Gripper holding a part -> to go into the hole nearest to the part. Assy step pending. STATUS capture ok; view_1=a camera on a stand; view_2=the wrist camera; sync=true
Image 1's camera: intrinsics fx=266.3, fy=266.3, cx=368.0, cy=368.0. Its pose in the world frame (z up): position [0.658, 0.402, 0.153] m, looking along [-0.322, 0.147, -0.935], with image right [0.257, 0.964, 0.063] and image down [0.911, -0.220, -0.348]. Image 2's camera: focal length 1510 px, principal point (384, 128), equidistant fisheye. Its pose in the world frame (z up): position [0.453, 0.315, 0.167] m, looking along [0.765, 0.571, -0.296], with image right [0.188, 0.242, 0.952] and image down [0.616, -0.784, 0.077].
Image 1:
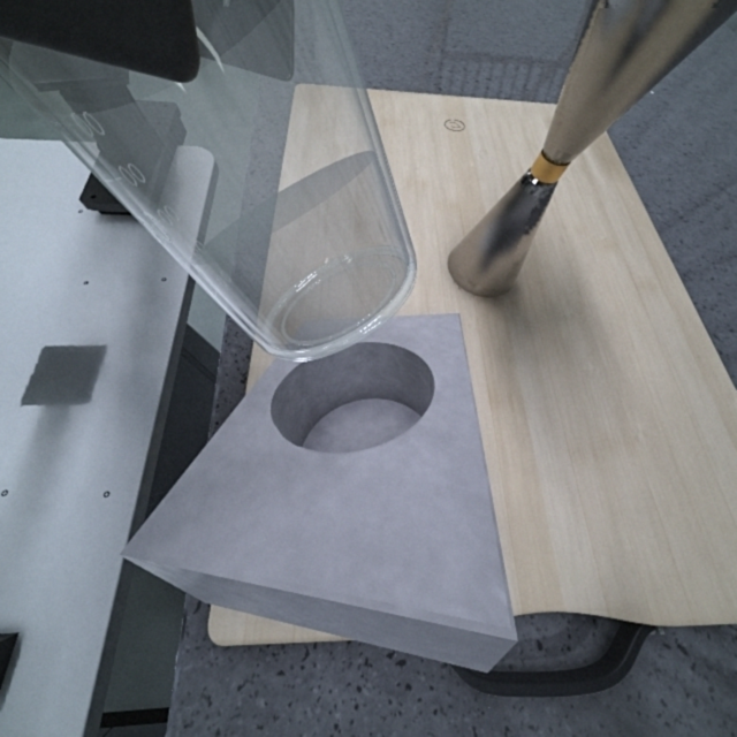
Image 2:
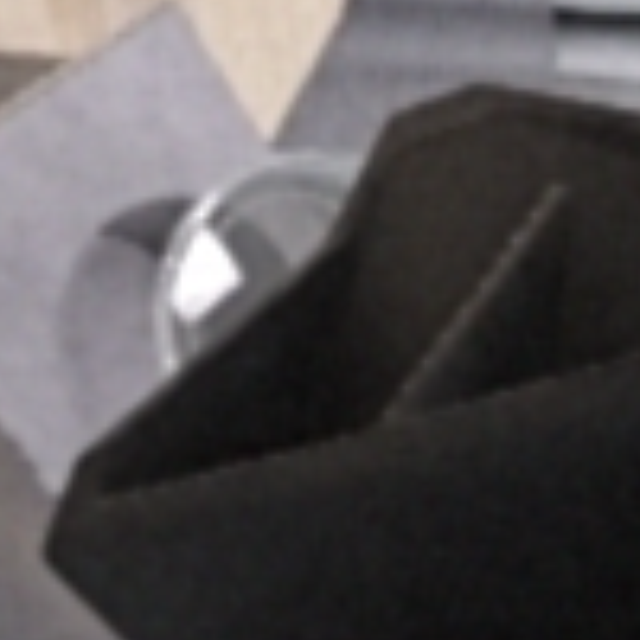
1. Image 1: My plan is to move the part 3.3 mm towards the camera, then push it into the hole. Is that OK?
No. Tilt the part's back end 17° right and 6° away from the camera, pivoting on its leading end. Then make that move, and slide it straight in.
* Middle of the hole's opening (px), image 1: (351, 384)
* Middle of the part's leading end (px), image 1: (337, 302)
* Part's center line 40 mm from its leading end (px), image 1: (212, 89)
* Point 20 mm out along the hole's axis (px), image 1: (337, 323)
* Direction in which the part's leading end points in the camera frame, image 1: [0.39, 0.64, 0.67]
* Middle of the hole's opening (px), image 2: (197, 351)
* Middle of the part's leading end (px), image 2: (283, 305)
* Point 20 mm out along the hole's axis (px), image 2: (279, 331)
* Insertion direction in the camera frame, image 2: [-0.66, 0.25, 0.71]
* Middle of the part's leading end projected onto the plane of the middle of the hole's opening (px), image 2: (184, 332)
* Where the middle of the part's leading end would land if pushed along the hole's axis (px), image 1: (354, 376)

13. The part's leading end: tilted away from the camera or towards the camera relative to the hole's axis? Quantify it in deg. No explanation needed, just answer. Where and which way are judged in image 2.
Away, 7°
